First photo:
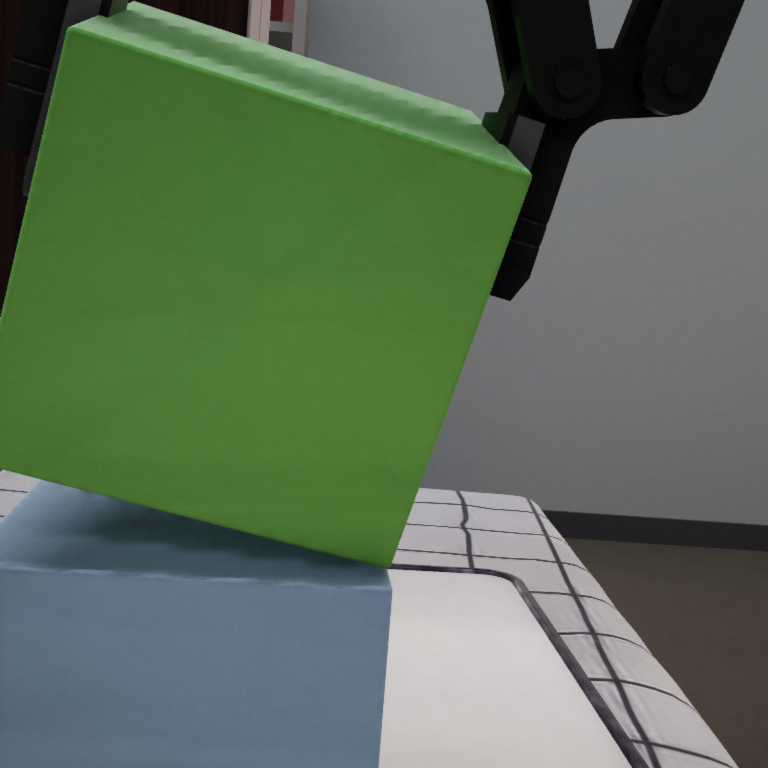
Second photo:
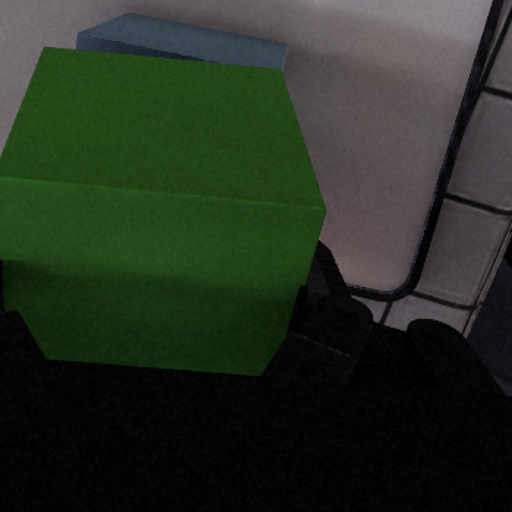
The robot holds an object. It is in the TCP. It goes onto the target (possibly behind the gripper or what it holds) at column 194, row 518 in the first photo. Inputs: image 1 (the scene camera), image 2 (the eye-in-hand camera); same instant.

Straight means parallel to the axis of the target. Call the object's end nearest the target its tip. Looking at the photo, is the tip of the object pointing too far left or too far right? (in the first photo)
It's pointing too far left.

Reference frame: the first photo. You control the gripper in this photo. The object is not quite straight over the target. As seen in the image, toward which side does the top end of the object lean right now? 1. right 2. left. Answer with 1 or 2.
1

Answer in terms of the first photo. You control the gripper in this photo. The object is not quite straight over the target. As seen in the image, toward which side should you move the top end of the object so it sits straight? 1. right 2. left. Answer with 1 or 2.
2

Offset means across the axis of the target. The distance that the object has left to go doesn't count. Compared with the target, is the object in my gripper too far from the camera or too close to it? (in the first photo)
It's too far from the camera.

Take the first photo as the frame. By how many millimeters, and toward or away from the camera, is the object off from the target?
3.6 mm away from the camera.

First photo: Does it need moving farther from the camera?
No.

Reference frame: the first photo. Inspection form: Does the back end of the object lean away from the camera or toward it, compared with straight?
The back end leans 14° toward the camera.

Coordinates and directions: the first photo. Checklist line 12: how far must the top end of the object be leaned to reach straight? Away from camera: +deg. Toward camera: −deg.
14°

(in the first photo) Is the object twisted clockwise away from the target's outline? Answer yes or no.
No

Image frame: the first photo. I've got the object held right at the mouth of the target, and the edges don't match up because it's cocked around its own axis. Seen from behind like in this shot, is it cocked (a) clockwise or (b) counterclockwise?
b
